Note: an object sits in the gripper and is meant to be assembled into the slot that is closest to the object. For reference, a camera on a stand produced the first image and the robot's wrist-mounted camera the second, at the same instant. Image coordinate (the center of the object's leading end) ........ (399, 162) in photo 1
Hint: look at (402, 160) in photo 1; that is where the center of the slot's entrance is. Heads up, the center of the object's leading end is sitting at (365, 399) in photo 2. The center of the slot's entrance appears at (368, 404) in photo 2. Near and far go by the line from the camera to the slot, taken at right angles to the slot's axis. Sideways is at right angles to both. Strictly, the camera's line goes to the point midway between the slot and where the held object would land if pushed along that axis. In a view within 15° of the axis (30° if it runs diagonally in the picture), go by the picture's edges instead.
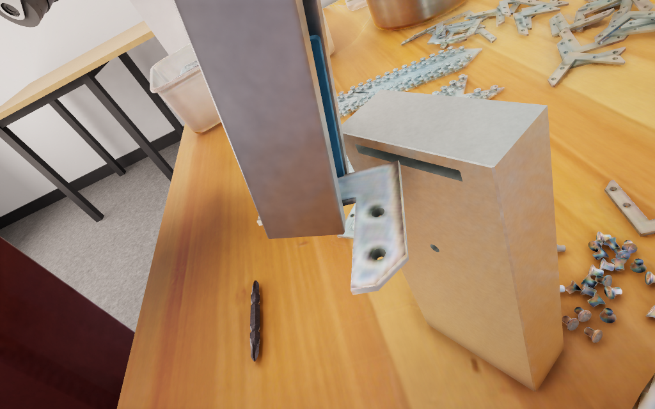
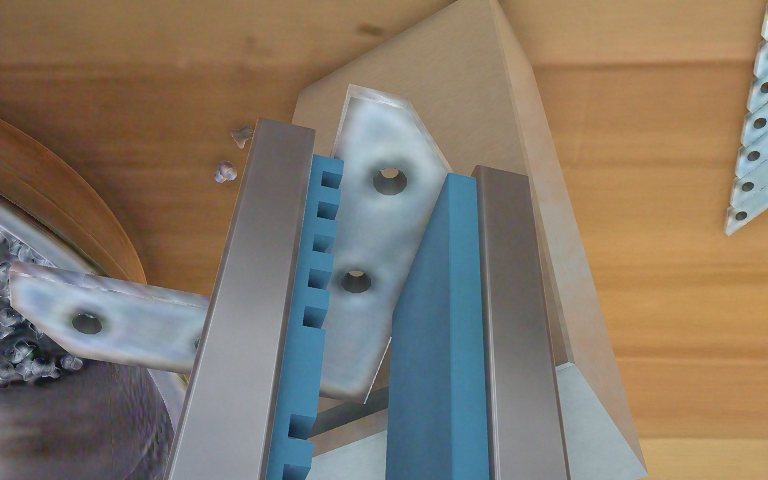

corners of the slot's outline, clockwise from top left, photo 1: (354, 143), (459, 170), (462, 181), (358, 152)
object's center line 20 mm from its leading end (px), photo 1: (352, 203)
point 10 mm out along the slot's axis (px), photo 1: (381, 182)
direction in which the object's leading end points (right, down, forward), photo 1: [0.72, -0.61, 0.32]
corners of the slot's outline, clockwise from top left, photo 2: (251, 439), (501, 340), (504, 362), (247, 462)
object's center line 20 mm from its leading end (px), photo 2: (280, 309)
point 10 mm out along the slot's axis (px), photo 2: (326, 359)
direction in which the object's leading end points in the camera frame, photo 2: [0.50, 0.66, 0.56]
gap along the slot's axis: 0.001 m
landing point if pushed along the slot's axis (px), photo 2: (369, 404)
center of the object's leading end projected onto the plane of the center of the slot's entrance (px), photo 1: (401, 160)
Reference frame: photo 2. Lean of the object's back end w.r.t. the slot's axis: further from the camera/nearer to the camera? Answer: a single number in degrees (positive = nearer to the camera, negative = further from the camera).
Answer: +4
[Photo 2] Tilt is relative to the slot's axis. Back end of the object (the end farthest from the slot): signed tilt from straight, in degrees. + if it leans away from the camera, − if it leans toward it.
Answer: -4°
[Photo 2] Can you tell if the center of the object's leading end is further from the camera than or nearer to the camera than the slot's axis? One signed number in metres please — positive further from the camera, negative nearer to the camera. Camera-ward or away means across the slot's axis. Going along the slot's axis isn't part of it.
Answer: 0.000
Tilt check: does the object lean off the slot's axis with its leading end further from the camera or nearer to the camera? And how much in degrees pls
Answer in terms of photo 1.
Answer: 1 degree further
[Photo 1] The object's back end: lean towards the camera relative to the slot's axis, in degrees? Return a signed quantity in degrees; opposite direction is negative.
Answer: +1
